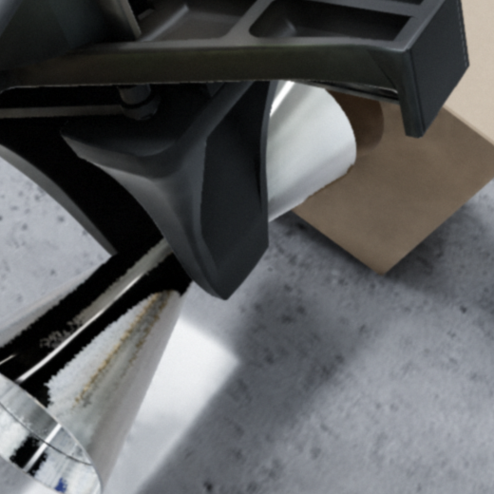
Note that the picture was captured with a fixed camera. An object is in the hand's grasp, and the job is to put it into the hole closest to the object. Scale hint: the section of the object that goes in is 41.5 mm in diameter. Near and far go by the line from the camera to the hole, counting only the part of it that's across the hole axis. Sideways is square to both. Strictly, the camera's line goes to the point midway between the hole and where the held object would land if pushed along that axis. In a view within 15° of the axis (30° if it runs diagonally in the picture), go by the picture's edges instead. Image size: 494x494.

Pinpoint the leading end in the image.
x=291, y=124

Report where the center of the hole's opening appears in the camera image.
x=314, y=101

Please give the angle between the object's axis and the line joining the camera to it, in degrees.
52 degrees

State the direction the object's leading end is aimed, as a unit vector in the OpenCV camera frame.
[0.53, -0.65, 0.54]

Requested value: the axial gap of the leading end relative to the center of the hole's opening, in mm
12.7 mm

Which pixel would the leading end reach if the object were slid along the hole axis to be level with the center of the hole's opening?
x=312, y=95

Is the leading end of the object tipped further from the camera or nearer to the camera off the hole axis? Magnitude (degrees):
Further, 2 degrees

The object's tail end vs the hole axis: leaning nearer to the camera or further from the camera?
Nearer

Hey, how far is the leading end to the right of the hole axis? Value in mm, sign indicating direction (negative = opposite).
-1.5

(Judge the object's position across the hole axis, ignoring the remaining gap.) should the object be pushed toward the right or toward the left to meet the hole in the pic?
toward the right

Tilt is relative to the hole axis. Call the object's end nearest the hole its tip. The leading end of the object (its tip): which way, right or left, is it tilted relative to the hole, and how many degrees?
Right, 4°

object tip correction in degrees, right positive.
-4

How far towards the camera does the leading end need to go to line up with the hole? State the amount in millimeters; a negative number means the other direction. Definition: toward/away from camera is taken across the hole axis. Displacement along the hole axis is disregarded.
-1.5

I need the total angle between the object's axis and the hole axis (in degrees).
5 degrees

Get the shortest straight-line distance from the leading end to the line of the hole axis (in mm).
2.1 mm
